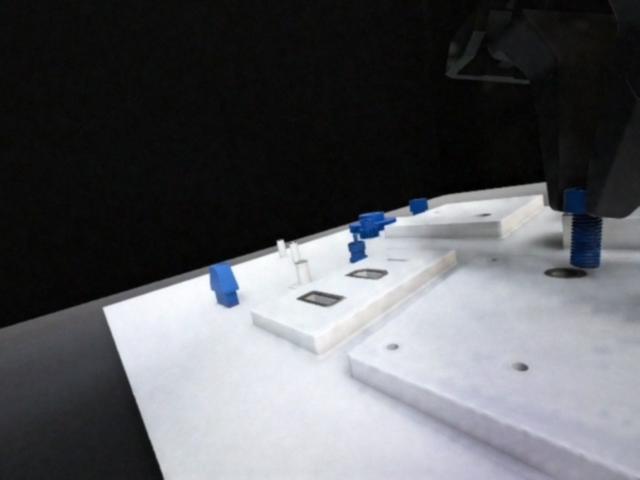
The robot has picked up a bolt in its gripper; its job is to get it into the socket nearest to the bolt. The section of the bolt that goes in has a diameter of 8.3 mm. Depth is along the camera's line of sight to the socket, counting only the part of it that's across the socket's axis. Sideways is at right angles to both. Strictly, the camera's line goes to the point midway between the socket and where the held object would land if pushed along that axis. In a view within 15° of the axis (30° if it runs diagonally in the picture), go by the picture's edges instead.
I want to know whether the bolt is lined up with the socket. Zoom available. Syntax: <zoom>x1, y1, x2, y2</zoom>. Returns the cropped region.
<zoom>510, 180, 640, 310</zoom>
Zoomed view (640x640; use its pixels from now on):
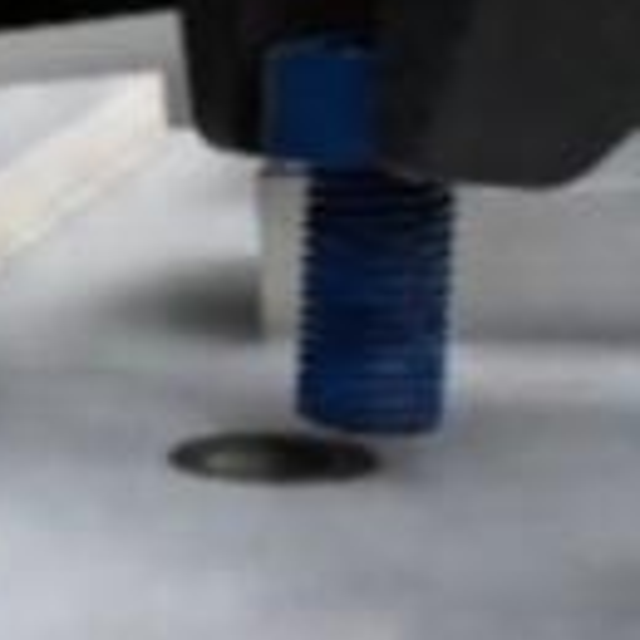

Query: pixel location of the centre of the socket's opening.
(271, 457)

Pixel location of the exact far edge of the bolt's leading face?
(364, 401)

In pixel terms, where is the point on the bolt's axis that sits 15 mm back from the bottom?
(375, 225)

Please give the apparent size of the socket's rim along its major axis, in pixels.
148 px

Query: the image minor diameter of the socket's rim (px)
35 px

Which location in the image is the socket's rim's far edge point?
(271, 440)

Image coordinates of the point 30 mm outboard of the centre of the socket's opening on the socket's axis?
(253, 83)

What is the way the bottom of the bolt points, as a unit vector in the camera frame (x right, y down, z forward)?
[0.15, 0.97, 0.20]

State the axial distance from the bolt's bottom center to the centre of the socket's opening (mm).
4 mm

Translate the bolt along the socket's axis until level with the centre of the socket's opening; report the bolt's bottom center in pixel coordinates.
(367, 466)

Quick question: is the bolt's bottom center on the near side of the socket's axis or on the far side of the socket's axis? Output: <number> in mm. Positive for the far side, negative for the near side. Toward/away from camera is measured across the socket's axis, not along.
-1

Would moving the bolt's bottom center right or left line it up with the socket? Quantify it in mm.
left, 6 mm
